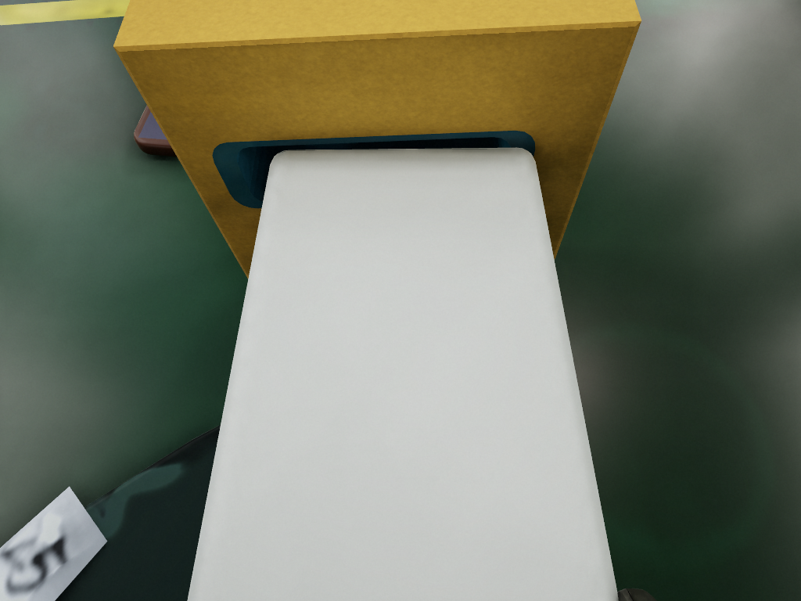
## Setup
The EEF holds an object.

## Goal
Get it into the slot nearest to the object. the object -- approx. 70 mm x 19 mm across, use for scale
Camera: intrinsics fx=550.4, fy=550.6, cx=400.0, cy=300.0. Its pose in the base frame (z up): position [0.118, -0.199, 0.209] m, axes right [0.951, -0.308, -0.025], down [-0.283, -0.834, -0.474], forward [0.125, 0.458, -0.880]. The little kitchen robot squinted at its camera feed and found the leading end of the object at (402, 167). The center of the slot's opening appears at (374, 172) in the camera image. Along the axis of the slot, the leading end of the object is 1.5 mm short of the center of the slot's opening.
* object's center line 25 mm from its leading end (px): (402, 238)
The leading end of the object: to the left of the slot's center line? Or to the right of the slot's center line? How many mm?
right, 8 mm
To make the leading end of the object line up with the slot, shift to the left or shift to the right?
left
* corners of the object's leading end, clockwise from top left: (275, 146), (530, 143), (519, 187), (286, 190)
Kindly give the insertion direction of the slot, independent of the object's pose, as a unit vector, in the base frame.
[0.30, 0.95, 0.00]
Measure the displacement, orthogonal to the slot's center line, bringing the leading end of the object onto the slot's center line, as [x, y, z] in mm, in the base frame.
[-7.5, 2.4, -3.5]
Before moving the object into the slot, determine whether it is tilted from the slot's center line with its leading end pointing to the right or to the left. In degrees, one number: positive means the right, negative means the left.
0.5
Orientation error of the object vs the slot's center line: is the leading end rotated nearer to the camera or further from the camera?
further
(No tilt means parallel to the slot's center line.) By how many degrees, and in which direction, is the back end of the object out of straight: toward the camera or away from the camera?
5.1°, toward the camera
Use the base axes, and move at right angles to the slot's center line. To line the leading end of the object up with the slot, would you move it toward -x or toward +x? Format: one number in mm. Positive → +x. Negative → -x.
-8
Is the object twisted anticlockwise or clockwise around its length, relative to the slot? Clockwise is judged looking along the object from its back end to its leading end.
clockwise
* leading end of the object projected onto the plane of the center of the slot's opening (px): (402, 163)
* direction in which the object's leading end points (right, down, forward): [0.00, -0.83, 0.55]
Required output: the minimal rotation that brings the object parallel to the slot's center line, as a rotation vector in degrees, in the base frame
[5, -2, 0]
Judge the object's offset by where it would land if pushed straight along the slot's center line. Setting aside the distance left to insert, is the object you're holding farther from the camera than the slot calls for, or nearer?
Nearer
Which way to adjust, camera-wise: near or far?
Far.
